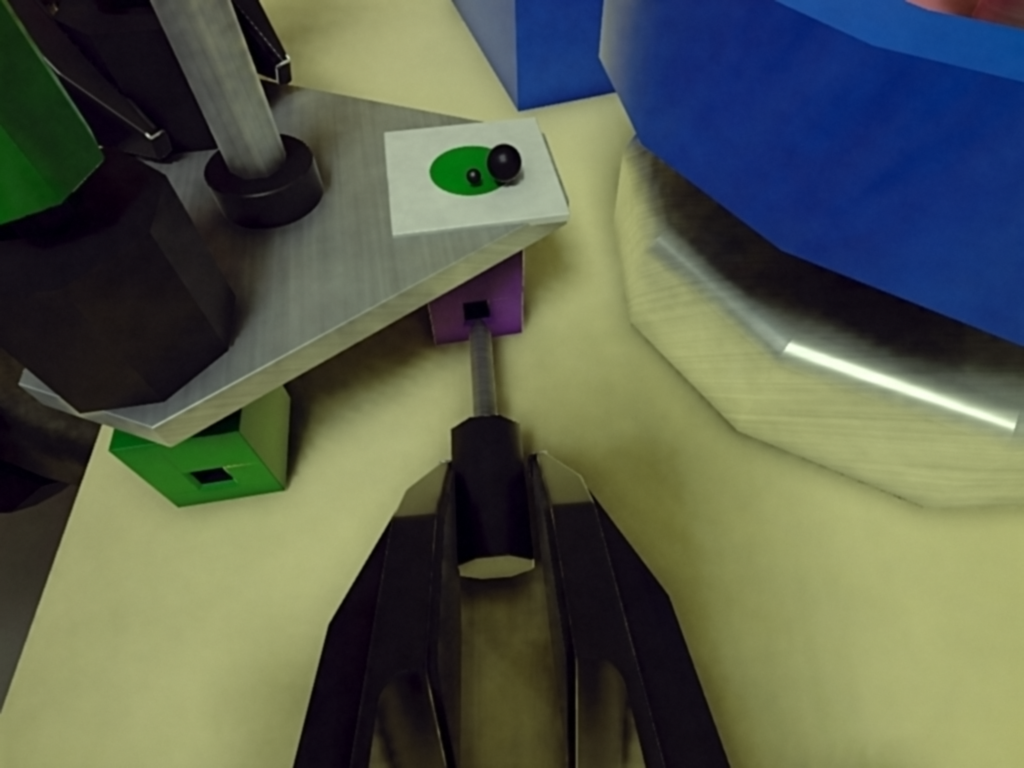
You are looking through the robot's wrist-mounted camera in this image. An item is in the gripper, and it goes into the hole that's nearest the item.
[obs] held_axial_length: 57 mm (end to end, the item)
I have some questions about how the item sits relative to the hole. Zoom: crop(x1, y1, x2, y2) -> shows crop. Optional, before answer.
crop(370, 290, 550, 470)
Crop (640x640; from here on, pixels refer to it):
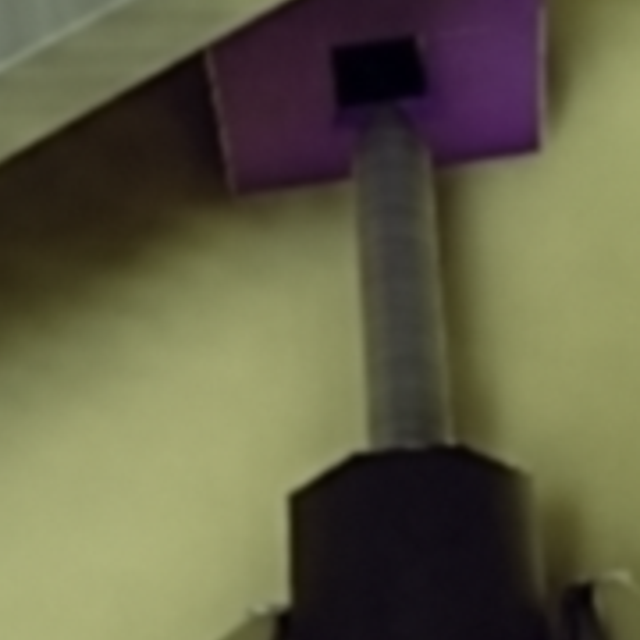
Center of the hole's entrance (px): [380, 78]
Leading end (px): [387, 108]
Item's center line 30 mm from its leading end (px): [413, 514]
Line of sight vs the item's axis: 51°
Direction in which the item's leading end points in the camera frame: [-0.08, -0.84, 0.54]
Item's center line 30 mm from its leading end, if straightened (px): [457, 499]

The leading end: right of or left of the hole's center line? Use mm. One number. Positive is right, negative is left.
0.1

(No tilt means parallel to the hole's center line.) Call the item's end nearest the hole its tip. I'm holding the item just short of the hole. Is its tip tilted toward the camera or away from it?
Toward the camera.

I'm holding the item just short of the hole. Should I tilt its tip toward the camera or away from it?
Away from the camera.

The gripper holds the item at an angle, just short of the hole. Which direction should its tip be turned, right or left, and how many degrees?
Left, 5 degrees

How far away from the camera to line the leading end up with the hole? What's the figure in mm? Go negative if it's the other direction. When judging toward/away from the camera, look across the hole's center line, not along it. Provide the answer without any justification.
0.2

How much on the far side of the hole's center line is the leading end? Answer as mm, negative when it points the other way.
-0.2
